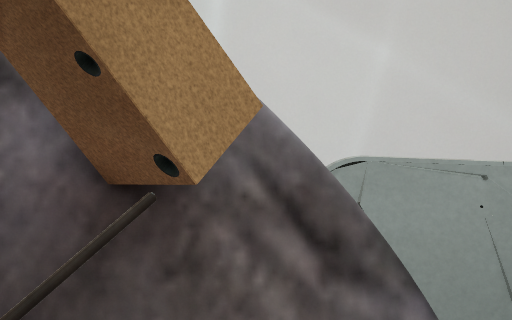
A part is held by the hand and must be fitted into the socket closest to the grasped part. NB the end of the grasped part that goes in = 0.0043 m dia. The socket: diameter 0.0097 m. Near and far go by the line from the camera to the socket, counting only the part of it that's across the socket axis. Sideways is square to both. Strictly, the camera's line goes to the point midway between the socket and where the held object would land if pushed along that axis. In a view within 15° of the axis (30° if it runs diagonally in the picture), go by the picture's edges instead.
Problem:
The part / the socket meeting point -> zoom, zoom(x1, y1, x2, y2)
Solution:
zoom(90, 150, 230, 290)
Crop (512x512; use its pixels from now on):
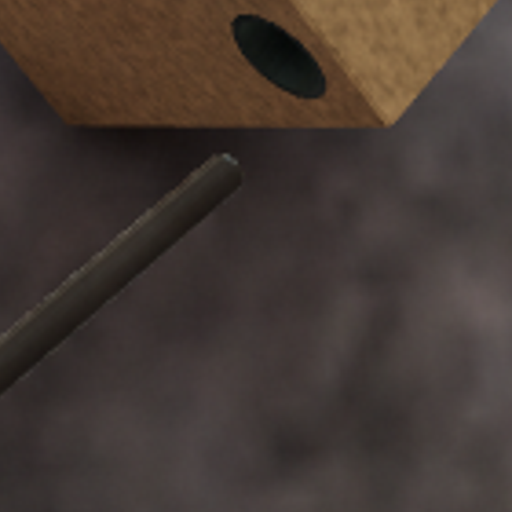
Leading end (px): [234, 165]
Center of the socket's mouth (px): [278, 57]
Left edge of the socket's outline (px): [241, 24]
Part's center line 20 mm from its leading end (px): [81, 297]
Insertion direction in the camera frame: [0.56, -0.68, 0.47]
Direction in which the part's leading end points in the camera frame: [0.69, -0.61, 0.39]
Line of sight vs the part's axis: 72°
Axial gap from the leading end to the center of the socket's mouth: 14 mm
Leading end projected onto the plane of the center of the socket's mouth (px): [319, 66]
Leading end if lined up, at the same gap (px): [193, 155]

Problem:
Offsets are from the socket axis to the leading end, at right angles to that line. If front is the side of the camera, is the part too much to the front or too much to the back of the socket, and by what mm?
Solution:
Too much to the front, 4 mm.

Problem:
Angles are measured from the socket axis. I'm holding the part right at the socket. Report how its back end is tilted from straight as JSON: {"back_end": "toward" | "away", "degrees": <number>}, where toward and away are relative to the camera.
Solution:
{"back_end": "away", "degrees": 6}

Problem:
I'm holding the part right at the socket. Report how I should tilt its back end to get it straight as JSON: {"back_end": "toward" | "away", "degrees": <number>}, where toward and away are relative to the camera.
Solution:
{"back_end": "toward", "degrees": 6}

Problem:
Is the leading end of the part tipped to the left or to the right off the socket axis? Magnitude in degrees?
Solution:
Right, 8°

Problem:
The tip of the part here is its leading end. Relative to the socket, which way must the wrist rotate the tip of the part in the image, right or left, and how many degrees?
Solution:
Left, 8 degrees
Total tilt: 10°
